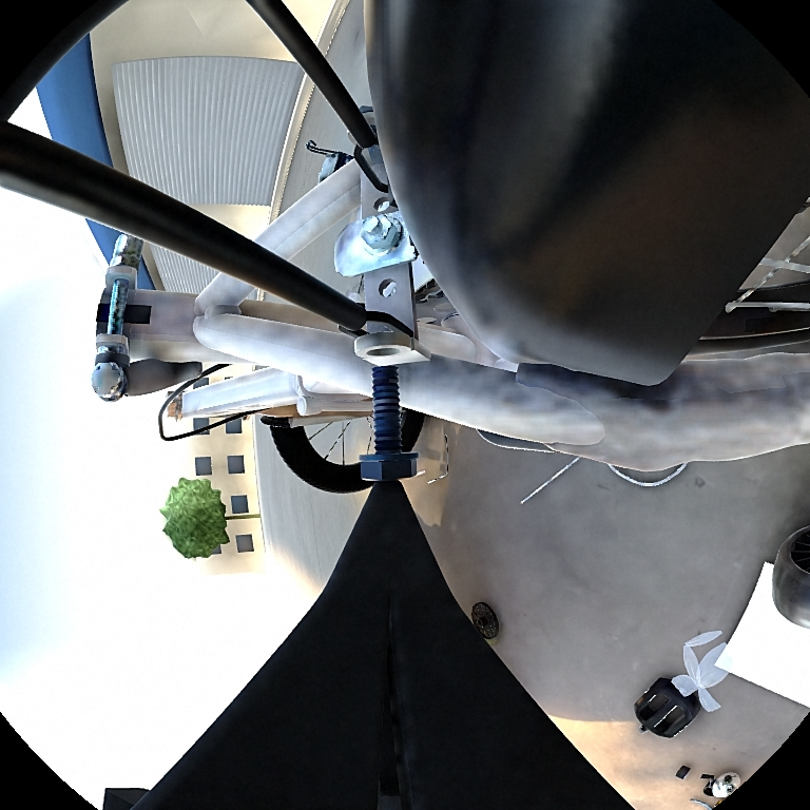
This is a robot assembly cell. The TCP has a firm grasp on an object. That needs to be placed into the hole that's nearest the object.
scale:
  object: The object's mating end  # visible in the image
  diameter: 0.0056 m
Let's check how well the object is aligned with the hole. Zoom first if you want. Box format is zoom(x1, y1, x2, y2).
zoom(310, 260, 550, 500)
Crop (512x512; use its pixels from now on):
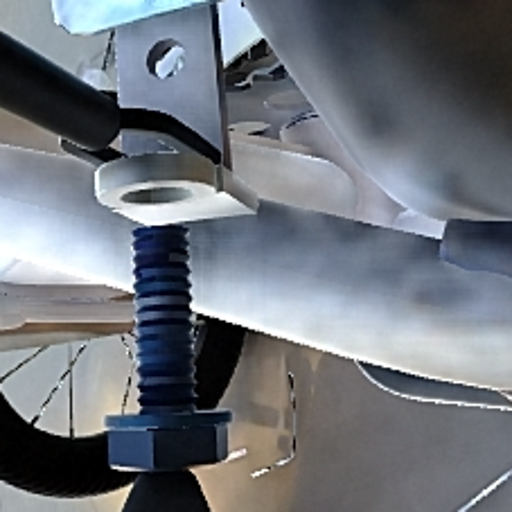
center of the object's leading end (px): [160, 232]
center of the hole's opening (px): [156, 196]
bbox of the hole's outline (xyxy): [121, 186, 192, 204]
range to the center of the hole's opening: 7.5 cm
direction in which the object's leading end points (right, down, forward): [-0.05, -0.99, 0.12]
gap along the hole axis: 4.3 mm
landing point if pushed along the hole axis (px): [157, 187]
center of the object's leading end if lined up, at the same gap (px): [159, 238]
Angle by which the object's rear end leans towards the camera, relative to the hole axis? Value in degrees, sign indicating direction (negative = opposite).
1
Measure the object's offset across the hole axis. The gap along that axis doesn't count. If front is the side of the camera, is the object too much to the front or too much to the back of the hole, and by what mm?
Too much to the front, 3.2 mm.
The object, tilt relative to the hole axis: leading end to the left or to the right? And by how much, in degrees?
right, 1°
